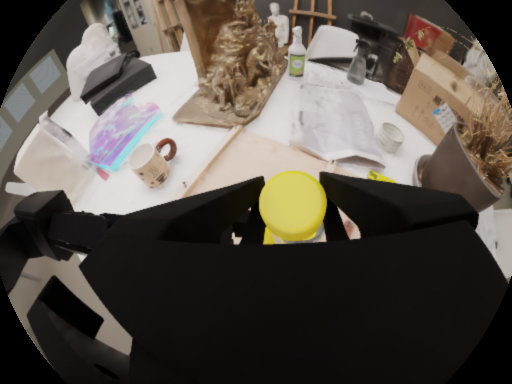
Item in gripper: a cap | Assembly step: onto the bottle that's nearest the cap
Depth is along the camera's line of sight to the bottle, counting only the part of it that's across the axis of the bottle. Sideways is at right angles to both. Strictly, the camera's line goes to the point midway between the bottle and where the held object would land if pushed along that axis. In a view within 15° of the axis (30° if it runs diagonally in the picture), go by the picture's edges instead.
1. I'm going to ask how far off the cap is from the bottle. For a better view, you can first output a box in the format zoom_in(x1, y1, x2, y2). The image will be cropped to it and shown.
zoom_in(220, 160, 350, 290)
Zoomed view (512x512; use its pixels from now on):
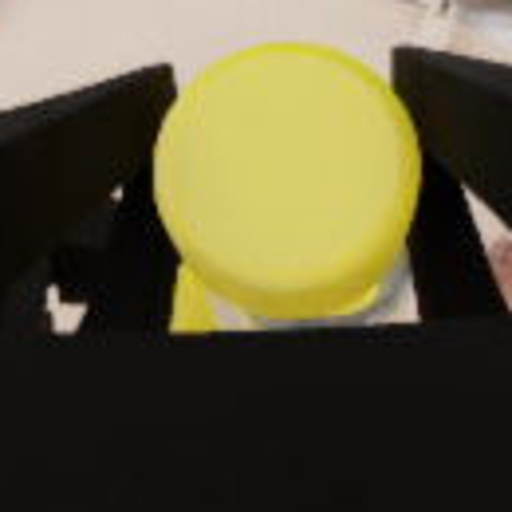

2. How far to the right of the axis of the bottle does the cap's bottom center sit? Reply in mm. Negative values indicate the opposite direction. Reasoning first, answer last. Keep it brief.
Bottom at x=290, y=201, bottle at x=326, y=236
Gap along the axis ≈ 4.4 mm
Pushed straight on, it lands at x=287, y=213
Its miss has a component of 45.3 px left
Scale that way ≈ 7.36 px/mm
Offset = 45.3 / 7.36 = 6.2 mm
Answer: -6.2

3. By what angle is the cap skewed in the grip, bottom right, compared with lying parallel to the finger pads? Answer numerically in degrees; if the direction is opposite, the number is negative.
0

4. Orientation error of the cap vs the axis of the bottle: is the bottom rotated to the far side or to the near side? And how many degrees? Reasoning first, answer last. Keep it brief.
Bottom at x=290, y=201
10 mm back along its center line: x=287, y=179
If it were straight, that would be at x=300, y=169
The difference has a component of 13.2 px to the near side
At about 7.74 px/mm, that's 13.2 / 7.74 = 1.7 mm
Its upper end leans asin(1.7 / 10) = 10° that way, so its bottom points to the far side
Answer: far side, 10 degrees

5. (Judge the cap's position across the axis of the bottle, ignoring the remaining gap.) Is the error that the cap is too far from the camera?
Yes

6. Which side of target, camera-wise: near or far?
Far.
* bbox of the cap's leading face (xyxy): [173, 90, 409, 320]
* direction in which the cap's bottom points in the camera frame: [0.23, 0.35, 0.91]
